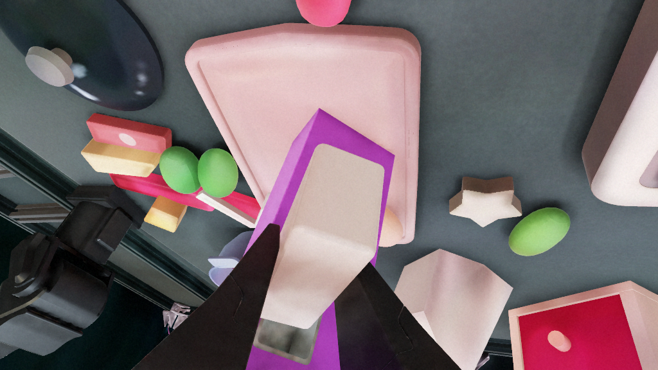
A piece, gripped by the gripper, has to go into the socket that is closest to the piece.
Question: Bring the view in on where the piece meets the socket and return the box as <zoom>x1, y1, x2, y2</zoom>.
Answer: <zoom>100, 0, 470, 370</zoom>
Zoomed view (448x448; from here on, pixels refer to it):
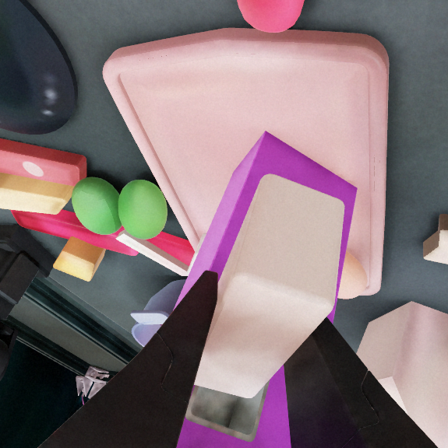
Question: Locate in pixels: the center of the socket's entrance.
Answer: [235, 378]
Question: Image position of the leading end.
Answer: [231, 346]
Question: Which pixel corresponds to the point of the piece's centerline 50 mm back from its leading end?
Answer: [272, 278]
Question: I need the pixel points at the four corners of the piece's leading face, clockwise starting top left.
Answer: [213, 297], [269, 315], [251, 402], [187, 384]
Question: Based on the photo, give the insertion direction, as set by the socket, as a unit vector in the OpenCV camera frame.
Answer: [-0.49, 0.44, 0.76]
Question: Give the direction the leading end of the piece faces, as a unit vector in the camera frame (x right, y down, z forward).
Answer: [-0.31, 0.58, 0.75]
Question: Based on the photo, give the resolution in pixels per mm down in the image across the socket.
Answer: 2.6
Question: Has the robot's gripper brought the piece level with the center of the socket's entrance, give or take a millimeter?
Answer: no
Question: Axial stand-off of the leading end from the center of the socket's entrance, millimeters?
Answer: 19.0 mm
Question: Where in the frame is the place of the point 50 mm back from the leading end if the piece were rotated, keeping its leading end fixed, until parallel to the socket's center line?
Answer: [306, 305]
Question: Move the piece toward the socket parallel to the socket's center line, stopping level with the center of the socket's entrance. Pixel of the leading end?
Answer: [211, 357]
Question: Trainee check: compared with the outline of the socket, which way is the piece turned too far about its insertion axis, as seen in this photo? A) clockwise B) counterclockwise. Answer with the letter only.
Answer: B
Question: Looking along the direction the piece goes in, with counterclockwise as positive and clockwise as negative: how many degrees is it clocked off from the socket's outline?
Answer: 3°
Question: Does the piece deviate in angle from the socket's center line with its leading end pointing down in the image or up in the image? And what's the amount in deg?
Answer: down, 12°
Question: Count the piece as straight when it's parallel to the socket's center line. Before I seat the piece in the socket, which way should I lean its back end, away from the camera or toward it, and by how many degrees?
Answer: Away from the camera, by 6 degrees.
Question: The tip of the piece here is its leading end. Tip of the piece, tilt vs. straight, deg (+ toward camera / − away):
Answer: -6°
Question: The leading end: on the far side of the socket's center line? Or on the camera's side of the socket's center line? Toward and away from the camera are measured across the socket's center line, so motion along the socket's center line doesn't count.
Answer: camera's side
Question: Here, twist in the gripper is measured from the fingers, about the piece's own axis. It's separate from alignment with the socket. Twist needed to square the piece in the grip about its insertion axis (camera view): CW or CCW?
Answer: CCW
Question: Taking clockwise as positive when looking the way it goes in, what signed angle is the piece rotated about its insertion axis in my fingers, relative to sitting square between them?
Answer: 7°
